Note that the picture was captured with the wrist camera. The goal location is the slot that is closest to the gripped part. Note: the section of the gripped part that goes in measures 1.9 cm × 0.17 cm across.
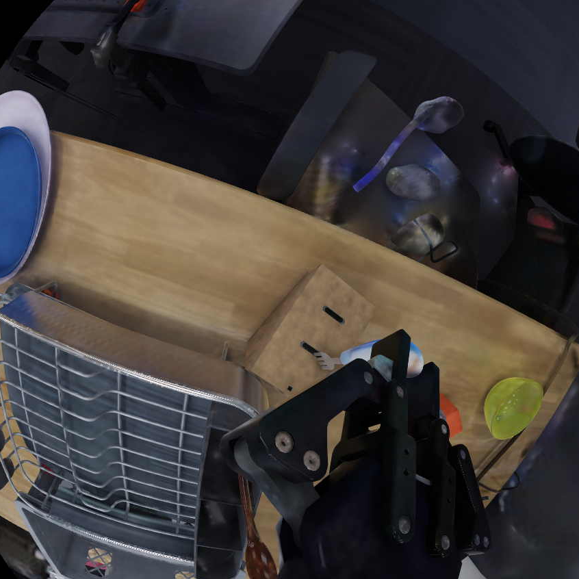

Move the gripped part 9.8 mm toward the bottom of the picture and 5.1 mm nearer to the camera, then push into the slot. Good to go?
Not yet. That move goes the wrong way. Twist the gripped part 27 degrees anticlockwise, as seen from its tail end. Move the gripped part 9.8 mm toward the top of the picture and 5.1 mm nearer to the camera. Then push it straight in.
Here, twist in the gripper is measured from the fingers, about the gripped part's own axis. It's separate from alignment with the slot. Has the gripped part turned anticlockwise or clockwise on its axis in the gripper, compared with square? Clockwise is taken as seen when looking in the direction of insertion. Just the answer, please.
clockwise
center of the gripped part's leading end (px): x=318, y=360
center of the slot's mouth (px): x=312, y=350
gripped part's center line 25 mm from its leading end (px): x=329, y=360
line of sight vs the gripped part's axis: 21 degrees
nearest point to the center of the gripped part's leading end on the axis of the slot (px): x=312, y=350
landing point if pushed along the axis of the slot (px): x=318, y=360
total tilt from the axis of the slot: 1 degree
